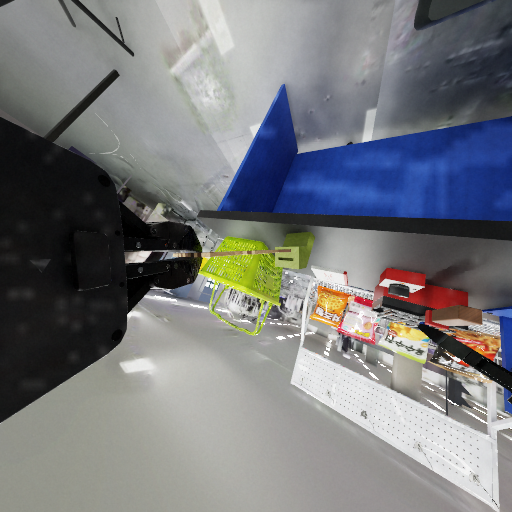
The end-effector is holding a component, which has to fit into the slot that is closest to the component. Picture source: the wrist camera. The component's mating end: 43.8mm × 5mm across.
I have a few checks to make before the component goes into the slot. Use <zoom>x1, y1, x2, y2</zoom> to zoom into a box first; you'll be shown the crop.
<zoom>190, 200, 320, 330</zoom>
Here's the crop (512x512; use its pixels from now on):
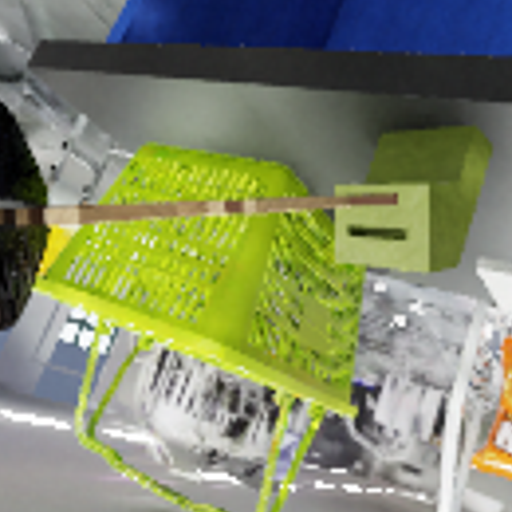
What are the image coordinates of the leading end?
(346, 199)
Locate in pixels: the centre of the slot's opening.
(376, 232)
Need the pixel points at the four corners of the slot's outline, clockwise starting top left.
(347, 225), (407, 229), (407, 240), (347, 236)
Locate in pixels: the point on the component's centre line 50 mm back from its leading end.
(282, 202)
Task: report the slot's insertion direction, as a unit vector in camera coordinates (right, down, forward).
[0.76, -0.06, 0.65]
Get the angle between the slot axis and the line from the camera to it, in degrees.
38°
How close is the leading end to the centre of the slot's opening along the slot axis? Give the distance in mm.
Can't tell exactly from this far: probably 11 to 49 mm. A closer look would help.
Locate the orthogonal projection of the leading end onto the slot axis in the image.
(335, 237)
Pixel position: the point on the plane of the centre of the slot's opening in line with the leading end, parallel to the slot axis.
(387, 197)
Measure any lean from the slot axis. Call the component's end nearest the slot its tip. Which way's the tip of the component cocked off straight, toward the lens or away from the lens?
Away
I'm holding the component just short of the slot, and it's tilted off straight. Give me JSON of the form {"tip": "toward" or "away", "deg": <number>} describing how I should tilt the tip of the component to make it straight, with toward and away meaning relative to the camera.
{"tip": "toward", "deg": 2}
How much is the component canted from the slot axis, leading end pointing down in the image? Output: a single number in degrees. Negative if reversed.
0
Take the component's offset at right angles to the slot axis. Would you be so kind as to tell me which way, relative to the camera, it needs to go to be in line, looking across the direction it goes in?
Away from the camera
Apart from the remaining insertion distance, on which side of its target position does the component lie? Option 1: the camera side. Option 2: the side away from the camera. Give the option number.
1
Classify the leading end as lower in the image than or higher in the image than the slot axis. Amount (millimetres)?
Unclear from this view: probably between 24 mm higher and 14 mm higher. A closer look or another angle would help.
